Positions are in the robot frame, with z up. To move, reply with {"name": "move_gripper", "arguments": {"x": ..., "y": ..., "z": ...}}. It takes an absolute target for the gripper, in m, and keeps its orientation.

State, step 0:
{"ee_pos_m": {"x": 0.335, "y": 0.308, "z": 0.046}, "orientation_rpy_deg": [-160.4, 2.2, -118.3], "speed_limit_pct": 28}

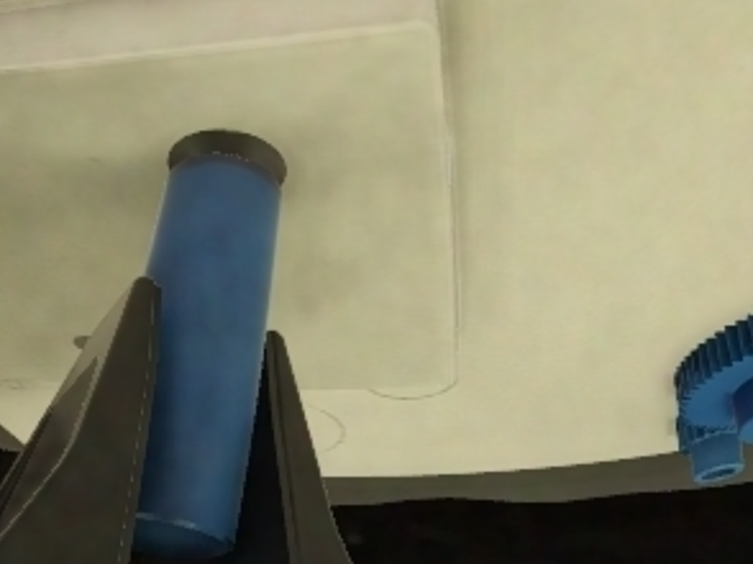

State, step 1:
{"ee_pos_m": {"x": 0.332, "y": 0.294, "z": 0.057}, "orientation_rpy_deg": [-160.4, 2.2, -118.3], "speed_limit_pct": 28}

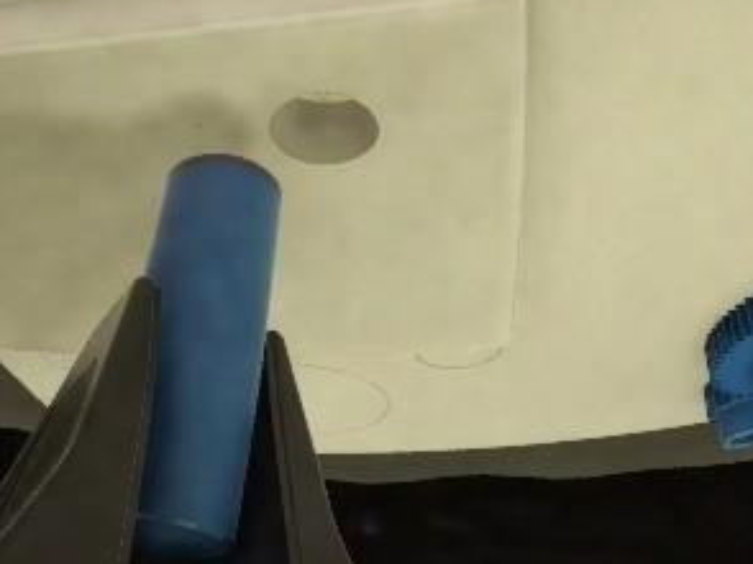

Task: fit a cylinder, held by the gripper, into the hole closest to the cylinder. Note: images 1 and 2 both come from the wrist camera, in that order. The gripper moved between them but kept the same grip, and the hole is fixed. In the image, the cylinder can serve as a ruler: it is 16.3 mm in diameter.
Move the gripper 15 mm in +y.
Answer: {"name": "move_gripper", "arguments": {"x": 0.332, "y": 0.309, "z": 0.057}}
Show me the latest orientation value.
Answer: [-160.4, 2.2, -118.3]
